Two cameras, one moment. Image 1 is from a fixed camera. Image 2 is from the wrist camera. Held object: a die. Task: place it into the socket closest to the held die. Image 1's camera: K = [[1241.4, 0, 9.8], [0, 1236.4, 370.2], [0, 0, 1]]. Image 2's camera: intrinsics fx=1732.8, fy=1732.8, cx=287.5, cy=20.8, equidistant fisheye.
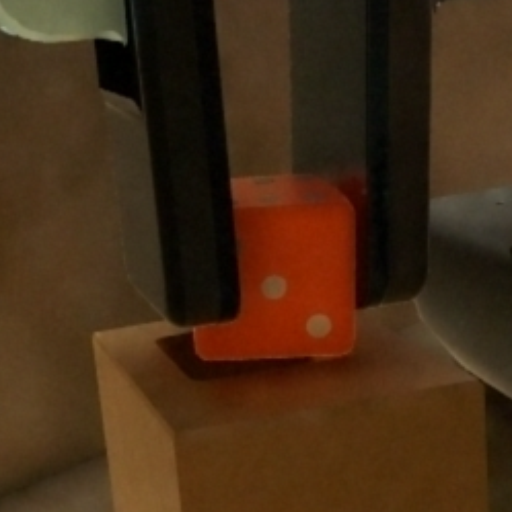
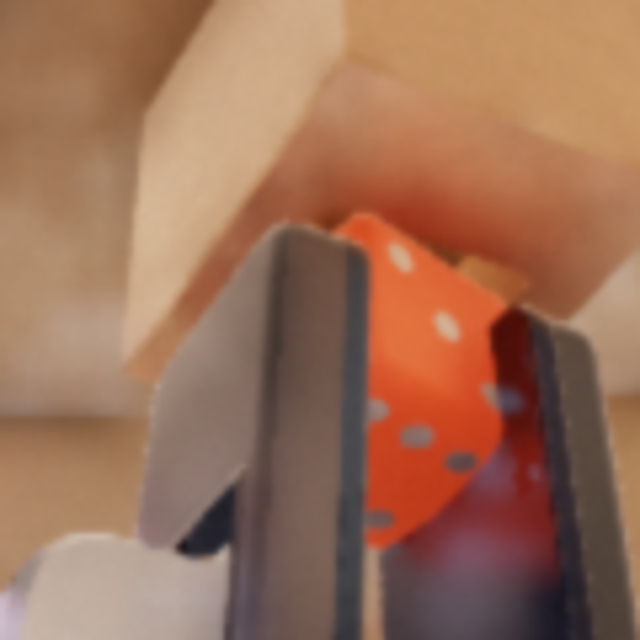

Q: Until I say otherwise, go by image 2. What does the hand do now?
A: Tilt the die's tail end 5° away from the camera, pivoting on its leading end. Twist it 14° counterclockwise, as seen from its tail end. Move the die 2.0 mm away from the camera. Then slide it straight in.
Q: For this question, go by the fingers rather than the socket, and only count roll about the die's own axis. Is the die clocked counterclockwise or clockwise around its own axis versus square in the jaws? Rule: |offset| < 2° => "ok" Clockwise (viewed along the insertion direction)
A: Clockwise
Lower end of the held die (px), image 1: (269, 336)
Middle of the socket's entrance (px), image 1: (253, 345)
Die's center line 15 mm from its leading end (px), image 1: (266, 193)
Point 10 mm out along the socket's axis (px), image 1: (245, 251)
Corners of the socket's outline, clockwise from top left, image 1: (151, 339), (305, 312), (368, 352), (193, 382)
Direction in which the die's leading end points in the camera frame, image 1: [0.09, 0.93, 0.35]
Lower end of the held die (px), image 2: (368, 308)
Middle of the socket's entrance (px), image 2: (373, 313)
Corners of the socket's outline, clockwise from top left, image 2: (322, 204), (535, 277), (417, 407), (216, 345)
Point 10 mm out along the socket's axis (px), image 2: (376, 420)
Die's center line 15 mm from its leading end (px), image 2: (374, 463)
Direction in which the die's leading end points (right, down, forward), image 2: [0.01, -0.58, 0.82]
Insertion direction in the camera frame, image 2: [0.01, -0.65, 0.76]
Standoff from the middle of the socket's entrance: 1.2 mm
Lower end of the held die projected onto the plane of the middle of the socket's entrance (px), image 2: (368, 296)
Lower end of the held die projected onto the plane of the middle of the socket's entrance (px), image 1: (270, 346)
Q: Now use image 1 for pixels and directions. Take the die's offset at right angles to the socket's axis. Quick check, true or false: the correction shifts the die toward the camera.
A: False
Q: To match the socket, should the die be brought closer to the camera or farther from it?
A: Farther
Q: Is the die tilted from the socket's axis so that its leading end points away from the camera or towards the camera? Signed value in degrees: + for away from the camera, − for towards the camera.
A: 4
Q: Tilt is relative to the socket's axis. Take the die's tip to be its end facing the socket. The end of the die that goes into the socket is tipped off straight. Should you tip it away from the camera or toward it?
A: toward
